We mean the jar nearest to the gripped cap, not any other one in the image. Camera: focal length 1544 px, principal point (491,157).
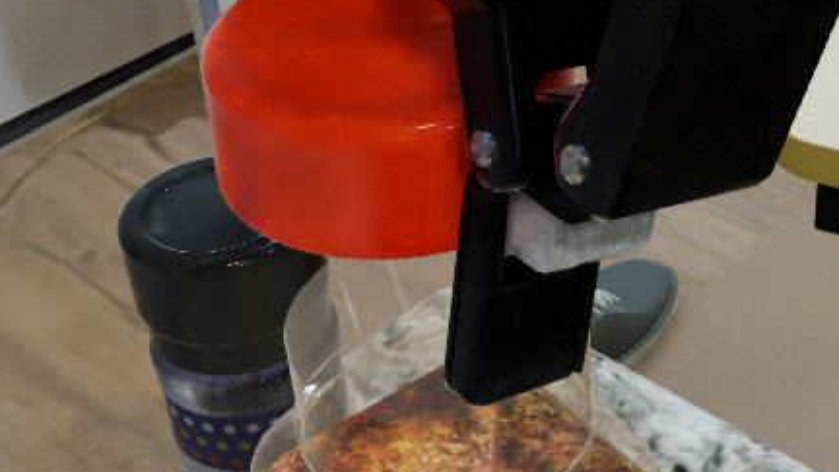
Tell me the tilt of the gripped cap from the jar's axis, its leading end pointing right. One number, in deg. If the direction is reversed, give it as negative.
-1

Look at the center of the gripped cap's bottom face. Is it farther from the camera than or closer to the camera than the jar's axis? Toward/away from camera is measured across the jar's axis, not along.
farther

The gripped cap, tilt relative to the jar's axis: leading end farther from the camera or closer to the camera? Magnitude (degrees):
closer, 1°

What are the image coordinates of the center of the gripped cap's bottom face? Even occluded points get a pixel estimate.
(400,150)

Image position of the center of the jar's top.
(436,315)

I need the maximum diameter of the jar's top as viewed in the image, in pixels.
305 px

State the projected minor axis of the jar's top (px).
199 px

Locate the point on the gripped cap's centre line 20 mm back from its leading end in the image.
(388,39)

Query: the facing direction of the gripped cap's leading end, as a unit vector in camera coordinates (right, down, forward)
[0.06, 0.83, 0.56]

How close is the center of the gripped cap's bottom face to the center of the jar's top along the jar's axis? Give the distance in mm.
31.7 mm

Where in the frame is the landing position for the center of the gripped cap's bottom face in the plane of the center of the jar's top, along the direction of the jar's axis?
(420,304)

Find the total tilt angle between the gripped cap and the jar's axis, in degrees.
1°
